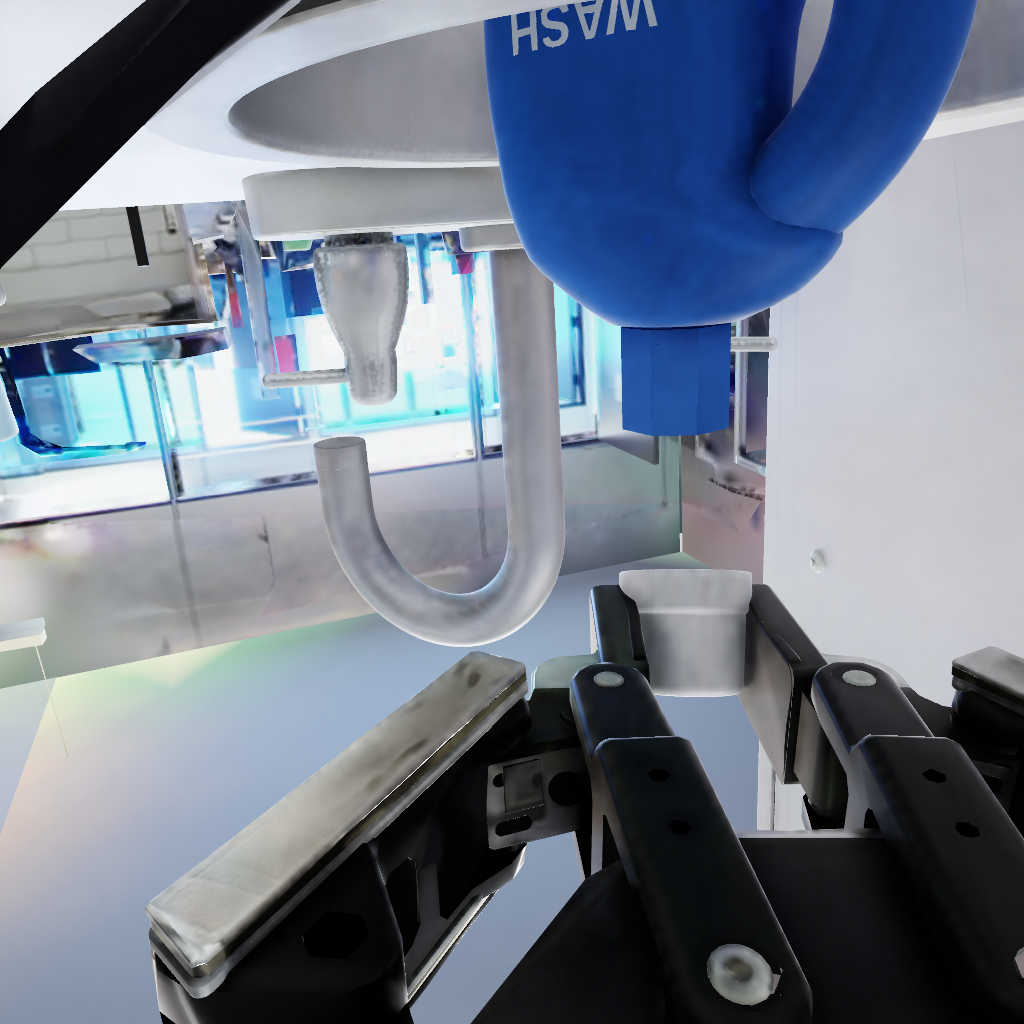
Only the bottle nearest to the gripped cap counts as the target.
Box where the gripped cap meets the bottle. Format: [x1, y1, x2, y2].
[560, 300, 1000, 740]
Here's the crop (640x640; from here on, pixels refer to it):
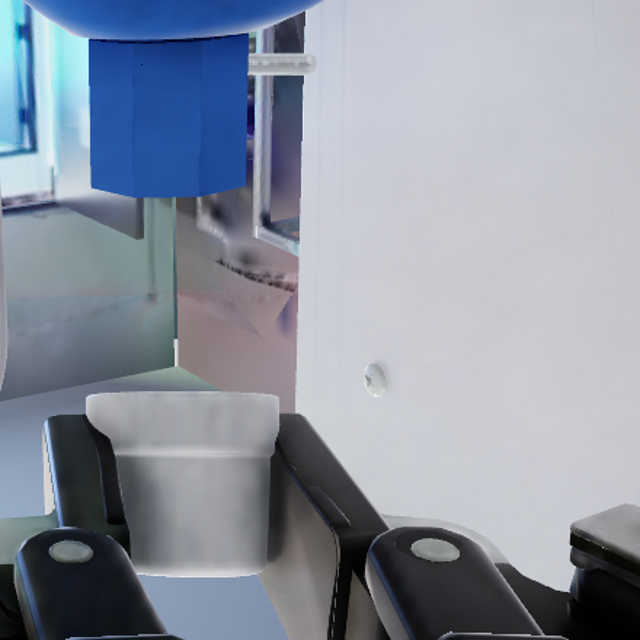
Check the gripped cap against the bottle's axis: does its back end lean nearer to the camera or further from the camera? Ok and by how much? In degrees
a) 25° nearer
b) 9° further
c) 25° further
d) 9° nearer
a
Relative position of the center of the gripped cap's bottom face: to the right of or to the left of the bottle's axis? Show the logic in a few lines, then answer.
Leading end at [181, 396], bottle at [168, 180]
Gap along the axis ≈ 29.8 mm
Pushed straight on, it lands at [180, 178]
Its miss has a component of 12.0 px to the right
Scale that way ≈ 8.03 px/mm
Offset = 12.0 / 8.03 = 1.5 mm
Final answer: right
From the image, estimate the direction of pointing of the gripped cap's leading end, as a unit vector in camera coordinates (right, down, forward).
[0.01, -0.99, 0.12]
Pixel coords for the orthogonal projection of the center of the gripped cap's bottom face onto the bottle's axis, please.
[169, 399]
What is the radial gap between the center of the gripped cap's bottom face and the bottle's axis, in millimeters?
1.8 mm
